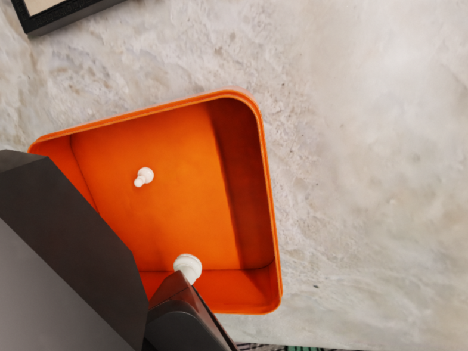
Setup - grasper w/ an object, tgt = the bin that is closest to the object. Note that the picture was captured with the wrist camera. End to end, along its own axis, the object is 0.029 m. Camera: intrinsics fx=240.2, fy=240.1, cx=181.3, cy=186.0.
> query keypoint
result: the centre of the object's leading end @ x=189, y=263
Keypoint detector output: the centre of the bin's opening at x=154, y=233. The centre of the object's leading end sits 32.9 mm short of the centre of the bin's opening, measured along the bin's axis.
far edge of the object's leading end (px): x=184, y=271
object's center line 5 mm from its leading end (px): x=186, y=269
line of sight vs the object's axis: 49 deg
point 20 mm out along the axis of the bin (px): x=144, y=249
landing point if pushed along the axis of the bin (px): x=198, y=233
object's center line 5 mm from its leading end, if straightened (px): x=187, y=269
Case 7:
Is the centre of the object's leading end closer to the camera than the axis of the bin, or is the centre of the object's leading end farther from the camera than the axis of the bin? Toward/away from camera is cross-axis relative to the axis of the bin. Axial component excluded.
closer
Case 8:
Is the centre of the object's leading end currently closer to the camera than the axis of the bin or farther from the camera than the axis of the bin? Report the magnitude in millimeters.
closer, 18 mm
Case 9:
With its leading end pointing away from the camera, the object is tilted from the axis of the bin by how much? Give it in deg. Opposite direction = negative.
-5
